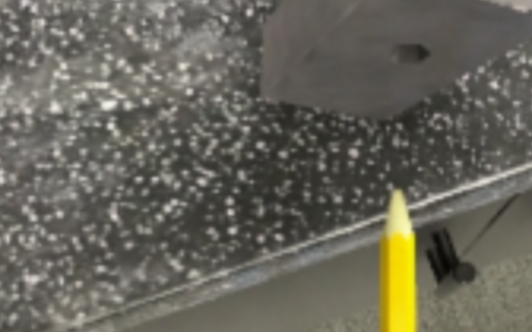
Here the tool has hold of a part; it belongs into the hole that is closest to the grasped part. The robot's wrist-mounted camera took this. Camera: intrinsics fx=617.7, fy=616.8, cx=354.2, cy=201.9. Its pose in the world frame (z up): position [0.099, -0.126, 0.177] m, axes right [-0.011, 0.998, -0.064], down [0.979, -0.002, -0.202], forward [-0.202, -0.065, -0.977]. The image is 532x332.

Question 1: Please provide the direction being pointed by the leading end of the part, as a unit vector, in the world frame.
[-1.00, 0.00, 0.04]
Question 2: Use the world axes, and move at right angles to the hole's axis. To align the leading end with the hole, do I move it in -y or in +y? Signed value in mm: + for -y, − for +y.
-2
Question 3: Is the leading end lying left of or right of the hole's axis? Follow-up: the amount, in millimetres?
Left, 2 mm
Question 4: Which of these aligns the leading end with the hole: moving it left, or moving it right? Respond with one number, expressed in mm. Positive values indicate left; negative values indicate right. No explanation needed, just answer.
-2
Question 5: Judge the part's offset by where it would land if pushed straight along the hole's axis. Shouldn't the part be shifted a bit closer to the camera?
Yes
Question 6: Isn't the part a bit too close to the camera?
No
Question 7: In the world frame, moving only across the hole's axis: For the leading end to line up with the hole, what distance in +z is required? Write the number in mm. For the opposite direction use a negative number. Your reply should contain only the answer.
4
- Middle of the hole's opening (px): (407, 54)
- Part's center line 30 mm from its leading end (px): (397, 325)
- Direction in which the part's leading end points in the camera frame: [0.01, -0.99, 0.16]
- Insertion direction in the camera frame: [0.01, -0.98, 0.20]
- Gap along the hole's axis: 31 mm
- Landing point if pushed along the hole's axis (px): (397, 61)
